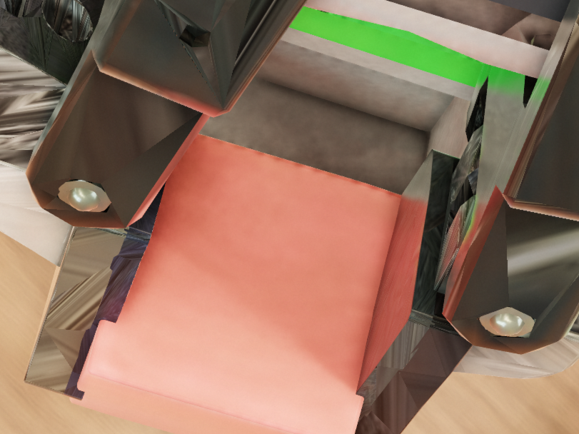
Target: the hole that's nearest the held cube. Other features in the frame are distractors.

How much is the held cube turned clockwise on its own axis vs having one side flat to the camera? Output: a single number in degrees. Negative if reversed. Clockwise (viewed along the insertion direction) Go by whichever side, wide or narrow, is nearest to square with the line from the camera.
6
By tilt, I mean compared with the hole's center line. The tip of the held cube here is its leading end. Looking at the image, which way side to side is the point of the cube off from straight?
Right
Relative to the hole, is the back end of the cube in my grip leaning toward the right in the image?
No
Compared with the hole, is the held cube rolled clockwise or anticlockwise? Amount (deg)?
2 degrees anticlockwise
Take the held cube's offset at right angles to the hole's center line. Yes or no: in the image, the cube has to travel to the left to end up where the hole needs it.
No
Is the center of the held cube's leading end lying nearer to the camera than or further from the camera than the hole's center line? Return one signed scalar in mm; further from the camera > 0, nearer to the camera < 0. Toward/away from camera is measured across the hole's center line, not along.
5.9
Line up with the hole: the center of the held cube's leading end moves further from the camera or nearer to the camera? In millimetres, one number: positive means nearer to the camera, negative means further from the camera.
5.9
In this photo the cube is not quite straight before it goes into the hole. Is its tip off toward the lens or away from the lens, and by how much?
Toward the lens, 16°
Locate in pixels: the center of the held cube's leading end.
(261, 190)
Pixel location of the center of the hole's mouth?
(335, 145)
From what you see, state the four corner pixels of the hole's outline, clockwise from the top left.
(247, 29), (511, 114), (411, 244), (180, 172)
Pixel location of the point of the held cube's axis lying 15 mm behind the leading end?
(229, 311)
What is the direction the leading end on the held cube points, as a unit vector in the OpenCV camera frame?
[0.26, -0.93, 0.25]
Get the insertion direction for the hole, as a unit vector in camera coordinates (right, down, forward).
[0.22, -0.83, 0.52]
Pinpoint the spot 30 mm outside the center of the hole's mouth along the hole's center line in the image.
(288, 375)
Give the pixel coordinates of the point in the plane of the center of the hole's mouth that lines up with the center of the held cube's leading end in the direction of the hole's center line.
(268, 159)
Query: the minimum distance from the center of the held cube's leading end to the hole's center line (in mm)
9.4
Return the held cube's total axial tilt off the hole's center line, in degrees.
16
